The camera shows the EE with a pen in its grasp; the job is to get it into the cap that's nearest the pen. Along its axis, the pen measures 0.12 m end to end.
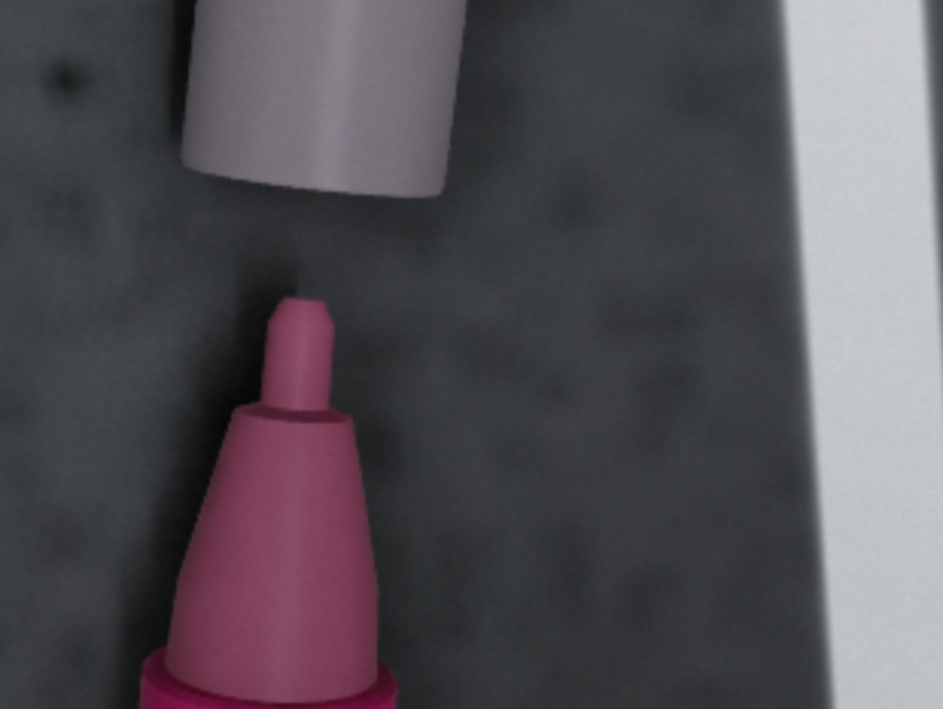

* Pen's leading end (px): [303, 299]
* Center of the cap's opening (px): [312, 178]
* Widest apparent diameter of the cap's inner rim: 234 px
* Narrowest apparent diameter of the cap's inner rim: 18 px
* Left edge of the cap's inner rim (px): [195, 164]
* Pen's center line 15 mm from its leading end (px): [282, 544]
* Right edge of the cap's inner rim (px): [428, 191]
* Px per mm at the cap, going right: 16.3
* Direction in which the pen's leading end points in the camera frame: [0.09, -1.00, -0.03]
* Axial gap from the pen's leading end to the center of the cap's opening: 7.2 mm
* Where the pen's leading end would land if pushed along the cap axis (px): [316, 181]
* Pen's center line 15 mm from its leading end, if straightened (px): [277, 537]

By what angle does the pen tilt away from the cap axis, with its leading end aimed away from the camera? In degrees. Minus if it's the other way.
5

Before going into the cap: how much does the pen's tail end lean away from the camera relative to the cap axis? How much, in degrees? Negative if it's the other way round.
-5

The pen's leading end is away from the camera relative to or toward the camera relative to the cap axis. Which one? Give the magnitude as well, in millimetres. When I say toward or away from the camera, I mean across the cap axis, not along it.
Hard to tell from this view: somewhere between 11.0 mm toward and 0.0 mm. I'd look again from closer, or from another side.

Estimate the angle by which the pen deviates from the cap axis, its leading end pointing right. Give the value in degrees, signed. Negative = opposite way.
-1
